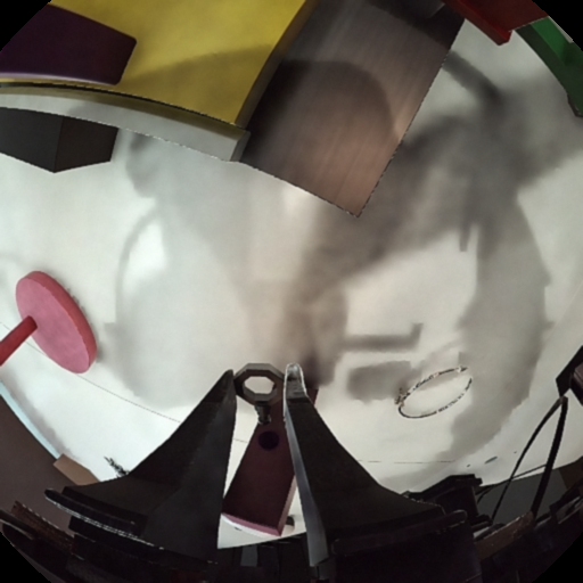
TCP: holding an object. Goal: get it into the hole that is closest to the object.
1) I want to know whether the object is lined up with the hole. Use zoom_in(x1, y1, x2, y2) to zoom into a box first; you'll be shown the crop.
zoom_in(210, 360, 330, 480)
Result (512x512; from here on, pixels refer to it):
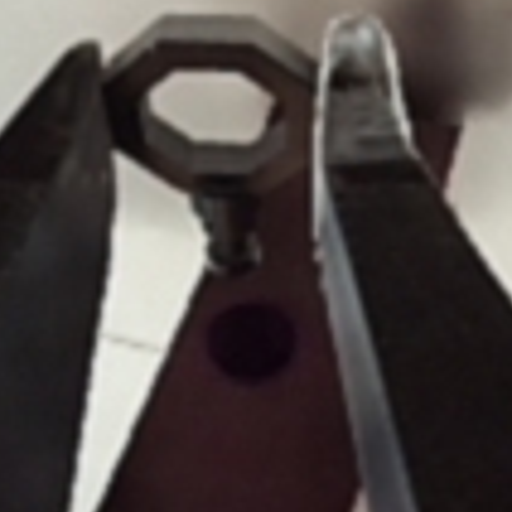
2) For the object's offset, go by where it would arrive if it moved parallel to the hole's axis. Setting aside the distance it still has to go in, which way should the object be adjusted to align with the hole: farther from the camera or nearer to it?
Nearer
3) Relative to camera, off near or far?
Far
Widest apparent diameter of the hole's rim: 91 px
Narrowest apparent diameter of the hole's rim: 76 px
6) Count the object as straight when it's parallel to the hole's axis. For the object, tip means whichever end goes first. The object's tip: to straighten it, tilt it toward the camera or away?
Away, by 6°.
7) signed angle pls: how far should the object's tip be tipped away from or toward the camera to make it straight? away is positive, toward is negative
+6°
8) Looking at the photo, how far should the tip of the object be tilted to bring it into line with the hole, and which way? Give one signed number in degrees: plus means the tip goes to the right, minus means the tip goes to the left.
2°
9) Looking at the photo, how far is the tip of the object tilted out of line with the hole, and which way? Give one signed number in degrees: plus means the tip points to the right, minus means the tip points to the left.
-2°
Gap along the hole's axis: 4.1 mm
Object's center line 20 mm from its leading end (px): [220, 150]
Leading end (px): [234, 269]
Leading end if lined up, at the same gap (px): [247, 323]
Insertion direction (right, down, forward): [0.02, 0.87, 0.49]
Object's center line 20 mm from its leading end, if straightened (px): [215, 167]
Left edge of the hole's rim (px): [205, 347]
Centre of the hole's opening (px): [250, 340]
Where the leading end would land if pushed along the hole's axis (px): [238, 287]
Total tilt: 7°
